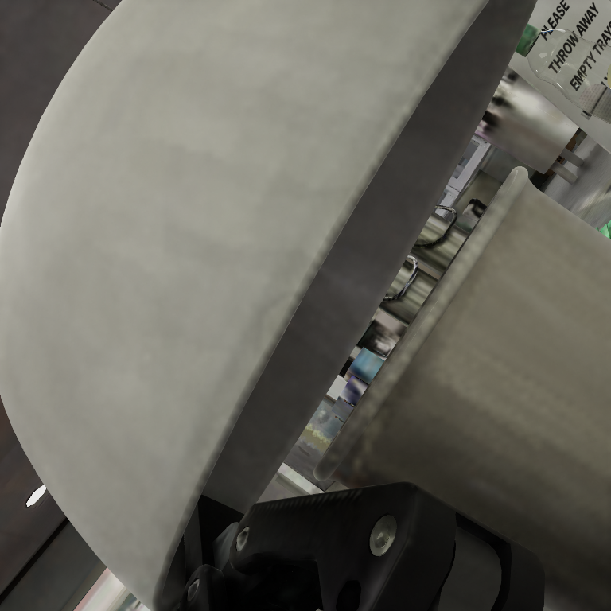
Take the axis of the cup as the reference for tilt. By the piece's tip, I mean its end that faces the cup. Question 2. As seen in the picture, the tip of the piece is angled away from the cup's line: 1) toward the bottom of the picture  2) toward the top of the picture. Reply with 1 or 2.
2
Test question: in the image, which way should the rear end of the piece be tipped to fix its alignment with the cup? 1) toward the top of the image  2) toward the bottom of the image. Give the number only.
1
